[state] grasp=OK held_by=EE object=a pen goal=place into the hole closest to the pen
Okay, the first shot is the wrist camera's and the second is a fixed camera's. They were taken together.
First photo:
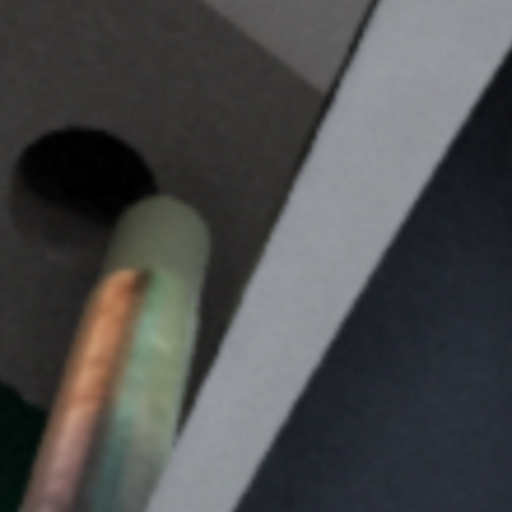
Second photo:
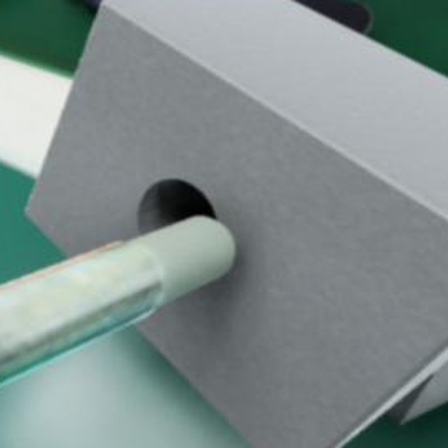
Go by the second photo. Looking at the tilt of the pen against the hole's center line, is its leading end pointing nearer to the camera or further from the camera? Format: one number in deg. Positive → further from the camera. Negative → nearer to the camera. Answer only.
-1
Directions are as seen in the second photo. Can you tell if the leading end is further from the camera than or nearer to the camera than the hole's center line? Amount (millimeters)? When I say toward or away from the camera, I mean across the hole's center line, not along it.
nearer, 7.5 mm
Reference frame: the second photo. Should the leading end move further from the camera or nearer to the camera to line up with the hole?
further
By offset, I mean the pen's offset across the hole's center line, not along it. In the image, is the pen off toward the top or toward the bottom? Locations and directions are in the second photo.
Bottom
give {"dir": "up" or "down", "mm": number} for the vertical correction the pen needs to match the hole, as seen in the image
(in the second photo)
{"dir": "up", "mm": 4.7}
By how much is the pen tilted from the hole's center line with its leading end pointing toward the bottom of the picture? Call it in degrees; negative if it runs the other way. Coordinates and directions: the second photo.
-1
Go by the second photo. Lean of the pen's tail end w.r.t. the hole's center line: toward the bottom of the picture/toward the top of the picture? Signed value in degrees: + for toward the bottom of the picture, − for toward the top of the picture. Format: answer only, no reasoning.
1
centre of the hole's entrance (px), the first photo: (82, 199)
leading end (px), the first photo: (163, 235)
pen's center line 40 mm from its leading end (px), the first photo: (108, 442)
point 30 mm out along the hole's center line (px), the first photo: (33, 331)
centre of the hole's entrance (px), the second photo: (175, 225)
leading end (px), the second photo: (209, 245)
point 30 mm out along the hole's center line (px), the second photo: (39, 271)
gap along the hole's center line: 3.6 mm
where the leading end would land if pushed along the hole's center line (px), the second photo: (224, 239)
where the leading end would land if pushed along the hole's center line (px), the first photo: (167, 220)
